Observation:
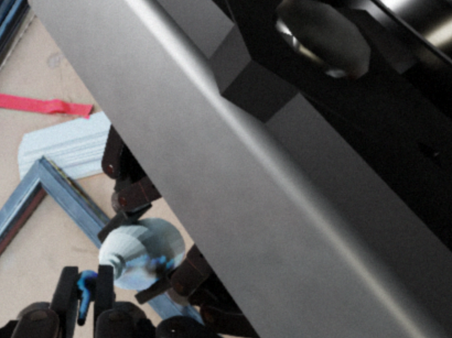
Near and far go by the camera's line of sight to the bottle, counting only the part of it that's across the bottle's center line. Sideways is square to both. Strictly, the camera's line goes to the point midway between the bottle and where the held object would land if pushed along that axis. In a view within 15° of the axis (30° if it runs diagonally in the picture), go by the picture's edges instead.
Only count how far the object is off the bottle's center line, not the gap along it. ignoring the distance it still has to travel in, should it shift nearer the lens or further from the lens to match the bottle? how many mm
nearer the lens, 1.5 mm
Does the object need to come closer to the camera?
Yes.
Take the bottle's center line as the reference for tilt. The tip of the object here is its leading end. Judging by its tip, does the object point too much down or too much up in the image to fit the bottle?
up
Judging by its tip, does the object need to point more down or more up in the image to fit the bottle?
down
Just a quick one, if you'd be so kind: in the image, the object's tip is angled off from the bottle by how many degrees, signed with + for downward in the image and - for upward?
-18°
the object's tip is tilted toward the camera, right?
no
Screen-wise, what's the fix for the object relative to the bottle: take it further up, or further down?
Take it further up on the screen.
